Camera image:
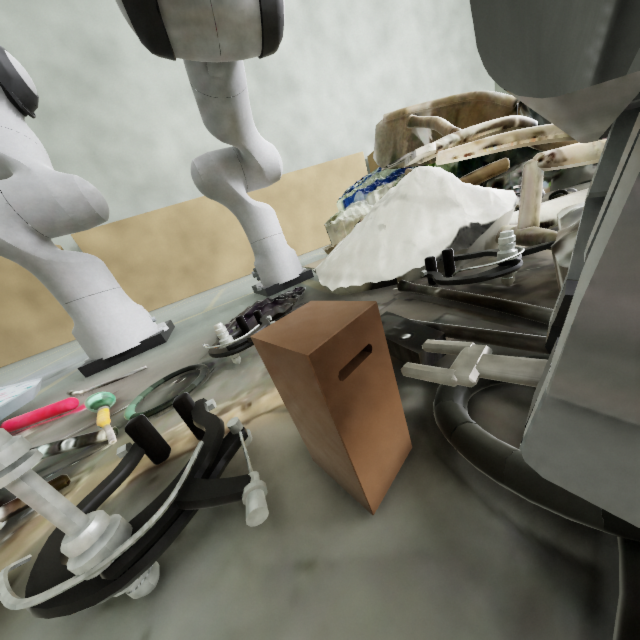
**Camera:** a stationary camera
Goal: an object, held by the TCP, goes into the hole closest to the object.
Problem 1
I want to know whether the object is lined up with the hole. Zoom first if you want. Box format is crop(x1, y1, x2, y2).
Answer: crop(280, 180, 560, 460)
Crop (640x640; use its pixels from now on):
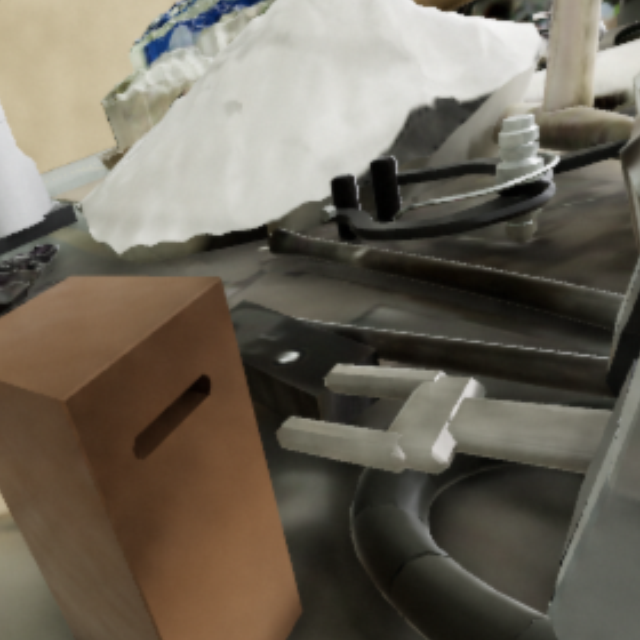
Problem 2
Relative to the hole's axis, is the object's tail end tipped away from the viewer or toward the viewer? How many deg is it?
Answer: Toward, 4°
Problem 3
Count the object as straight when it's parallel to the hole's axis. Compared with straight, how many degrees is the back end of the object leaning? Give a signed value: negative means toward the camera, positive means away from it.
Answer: -4°
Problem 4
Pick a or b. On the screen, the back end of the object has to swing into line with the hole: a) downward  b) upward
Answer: a
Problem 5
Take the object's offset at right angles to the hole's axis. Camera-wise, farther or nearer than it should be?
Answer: Farther
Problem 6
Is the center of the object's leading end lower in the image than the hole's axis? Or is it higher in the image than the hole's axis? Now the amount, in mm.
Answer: Higher, 7 mm
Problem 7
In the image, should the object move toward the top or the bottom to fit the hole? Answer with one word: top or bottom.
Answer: bottom
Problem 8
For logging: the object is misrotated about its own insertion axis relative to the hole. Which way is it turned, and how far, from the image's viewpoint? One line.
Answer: clockwise 3 degrees
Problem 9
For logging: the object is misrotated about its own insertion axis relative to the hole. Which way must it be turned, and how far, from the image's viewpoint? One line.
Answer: counterclockwise 3 degrees
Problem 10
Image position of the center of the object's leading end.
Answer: (306, 403)
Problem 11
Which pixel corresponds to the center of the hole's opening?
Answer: (175, 414)
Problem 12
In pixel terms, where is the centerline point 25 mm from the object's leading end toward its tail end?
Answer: (530, 432)
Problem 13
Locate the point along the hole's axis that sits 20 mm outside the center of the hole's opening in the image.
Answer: (290, 447)
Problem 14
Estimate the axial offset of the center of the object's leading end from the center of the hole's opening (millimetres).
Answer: 18 mm
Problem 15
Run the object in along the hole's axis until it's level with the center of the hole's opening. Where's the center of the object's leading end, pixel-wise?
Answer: (205, 382)
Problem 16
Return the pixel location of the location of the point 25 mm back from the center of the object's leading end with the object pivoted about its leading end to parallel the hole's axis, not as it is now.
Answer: (532, 449)
